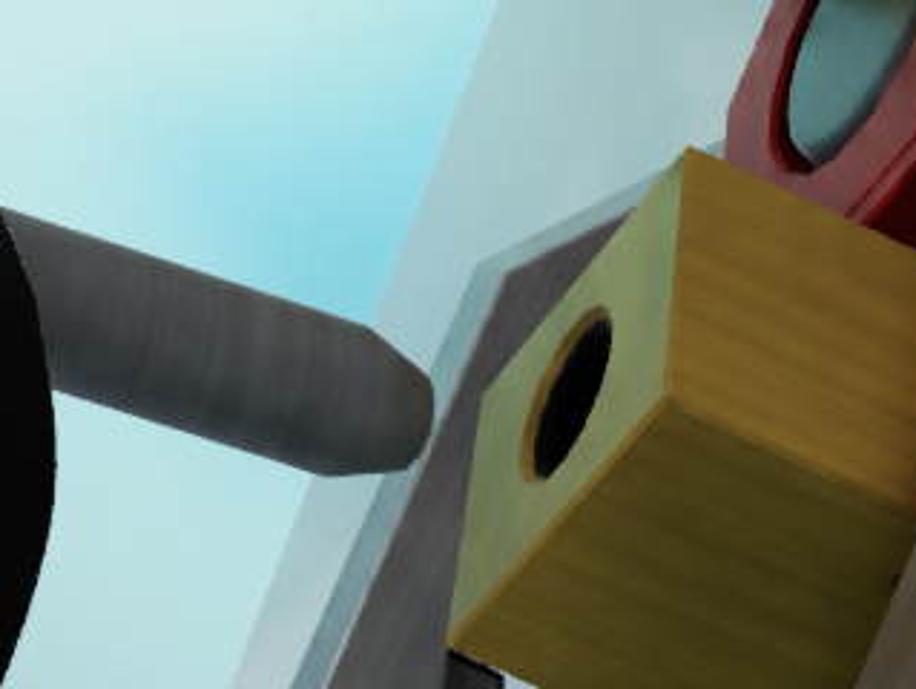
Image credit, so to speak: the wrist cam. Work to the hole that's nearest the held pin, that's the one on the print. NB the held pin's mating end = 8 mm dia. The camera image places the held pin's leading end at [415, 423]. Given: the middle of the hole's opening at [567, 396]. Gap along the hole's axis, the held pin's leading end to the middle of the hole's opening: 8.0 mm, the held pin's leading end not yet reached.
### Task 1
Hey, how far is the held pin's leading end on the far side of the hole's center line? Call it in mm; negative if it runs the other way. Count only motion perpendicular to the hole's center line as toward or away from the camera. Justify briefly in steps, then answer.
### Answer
Leading end at [415, 423], hole at [567, 396]
Gap along the axis ≈ 8.0 mm
Pushed straight in, it lands at [556, 491]
Its miss has a component of 27.4 px toward the camera
Scale that way ≈ 5.62 px/mm
Offset = 27.4 / 5.62 = 4.9 mm
Answer: -4.9
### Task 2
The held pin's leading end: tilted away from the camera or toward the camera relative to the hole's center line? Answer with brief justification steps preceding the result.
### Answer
If it were straight, the held pin would be seen about 76° from end-on
It's seen about 67° from end-on
Its back end leans 76 - 67 = 9° toward the camera, so its leading end points away from the camera
Answer: Away
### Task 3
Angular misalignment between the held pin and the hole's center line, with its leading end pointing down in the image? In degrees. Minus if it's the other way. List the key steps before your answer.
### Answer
Leading end at [415, 423]
10 mm back along its center line: [237, 366]
If it were straight, that would be at [238, 339]
The difference has a component of 24.3 px down in the image
At about 19.66 px/mm, that's 24.3 / 19.66 = 1.2 mm
Its back end leans asin(1.2 / 10) = 7° that way, so its leading end points up in the image
Answer: -7
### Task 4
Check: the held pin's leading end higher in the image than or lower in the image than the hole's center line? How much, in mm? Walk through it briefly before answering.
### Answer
Leading end at [415, 423], hole at [567, 396]
Gap along the axis ≈ 8.0 mm
Pushed straight in, it lands at [556, 491]
Its miss has a component of 89.9 px down in the image
Scale that way ≈ 19.33 px/mm
Offset = 89.9 / 19.33 = 4.7 mm
Answer: Lower, 4.7 mm
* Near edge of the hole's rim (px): [590, 406]
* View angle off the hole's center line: 74°
